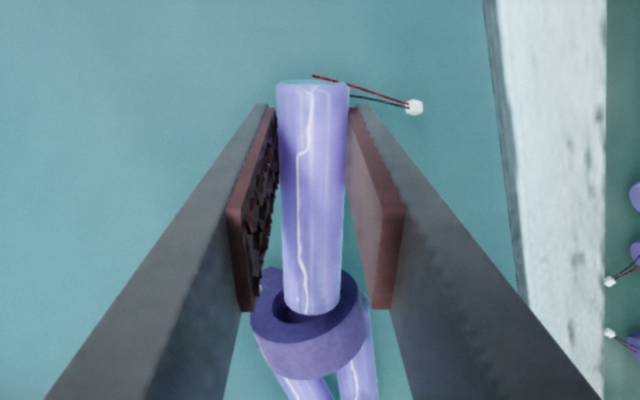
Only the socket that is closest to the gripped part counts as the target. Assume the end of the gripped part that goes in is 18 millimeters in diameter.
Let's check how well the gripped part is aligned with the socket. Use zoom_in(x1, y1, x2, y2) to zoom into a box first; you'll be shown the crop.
zoom_in(120, 60, 460, 400)
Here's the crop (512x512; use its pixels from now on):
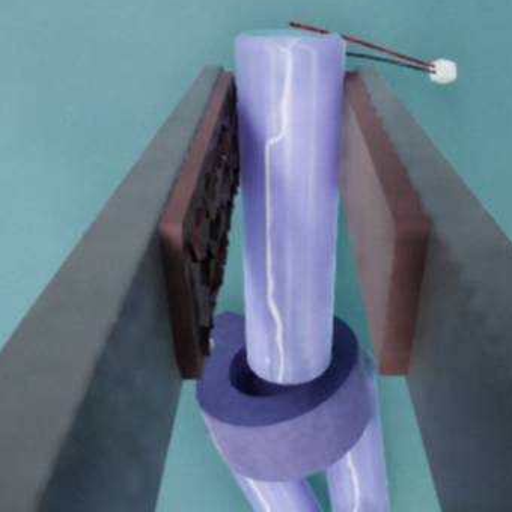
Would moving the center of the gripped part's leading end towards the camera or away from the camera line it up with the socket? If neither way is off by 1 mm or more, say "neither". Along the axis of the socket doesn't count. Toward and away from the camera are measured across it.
Away
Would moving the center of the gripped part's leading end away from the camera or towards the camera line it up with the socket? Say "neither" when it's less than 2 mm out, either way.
Away
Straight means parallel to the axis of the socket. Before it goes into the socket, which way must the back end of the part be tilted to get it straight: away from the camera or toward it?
The back end must be tilted 4° away from the camera.
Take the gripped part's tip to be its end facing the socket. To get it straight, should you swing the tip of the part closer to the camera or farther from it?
closer
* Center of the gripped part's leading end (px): (288, 358)
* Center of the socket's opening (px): (275, 359)
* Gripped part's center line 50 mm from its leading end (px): (290, 134)
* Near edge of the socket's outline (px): (286, 392)
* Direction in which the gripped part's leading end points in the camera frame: [-0.02, 0.92, 0.40]
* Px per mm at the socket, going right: 4.3
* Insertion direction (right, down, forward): [0.24, 0.89, 0.39]
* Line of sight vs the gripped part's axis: 50°
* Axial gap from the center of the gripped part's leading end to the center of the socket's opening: 4.9 mm
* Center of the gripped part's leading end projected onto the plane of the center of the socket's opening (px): (294, 375)
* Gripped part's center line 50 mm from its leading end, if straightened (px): (218, 142)
